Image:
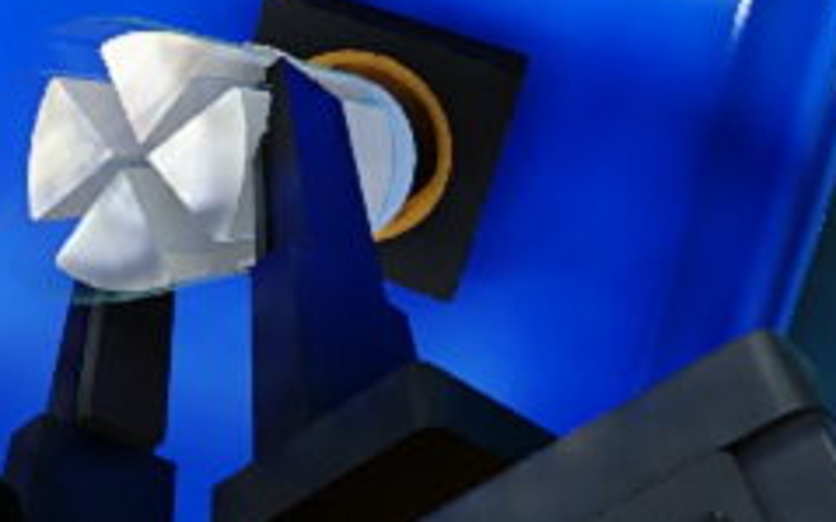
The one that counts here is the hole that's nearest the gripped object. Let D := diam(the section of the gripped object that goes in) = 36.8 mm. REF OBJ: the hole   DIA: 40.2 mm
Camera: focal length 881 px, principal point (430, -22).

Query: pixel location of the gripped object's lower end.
(344, 158)
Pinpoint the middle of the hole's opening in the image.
(353, 147)
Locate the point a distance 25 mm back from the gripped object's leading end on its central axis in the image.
(282, 157)
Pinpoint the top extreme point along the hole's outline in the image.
(352, 63)
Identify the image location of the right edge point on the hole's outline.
(439, 151)
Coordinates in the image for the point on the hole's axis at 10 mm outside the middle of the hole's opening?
(343, 161)
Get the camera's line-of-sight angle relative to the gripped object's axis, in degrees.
29.5
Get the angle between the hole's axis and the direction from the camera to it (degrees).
22.5
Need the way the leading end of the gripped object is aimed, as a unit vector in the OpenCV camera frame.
[0.41, 0.19, 0.89]
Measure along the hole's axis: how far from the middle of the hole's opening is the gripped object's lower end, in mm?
7.7 mm
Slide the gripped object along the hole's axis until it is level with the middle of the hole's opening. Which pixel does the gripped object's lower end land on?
(352, 147)
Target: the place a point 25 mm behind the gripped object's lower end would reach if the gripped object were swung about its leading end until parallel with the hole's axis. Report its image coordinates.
(313, 199)
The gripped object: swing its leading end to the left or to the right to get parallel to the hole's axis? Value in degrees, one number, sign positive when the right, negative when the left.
-16.0
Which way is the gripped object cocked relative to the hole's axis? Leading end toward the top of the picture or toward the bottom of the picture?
Down
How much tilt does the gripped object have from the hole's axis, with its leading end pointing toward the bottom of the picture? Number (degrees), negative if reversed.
17.5
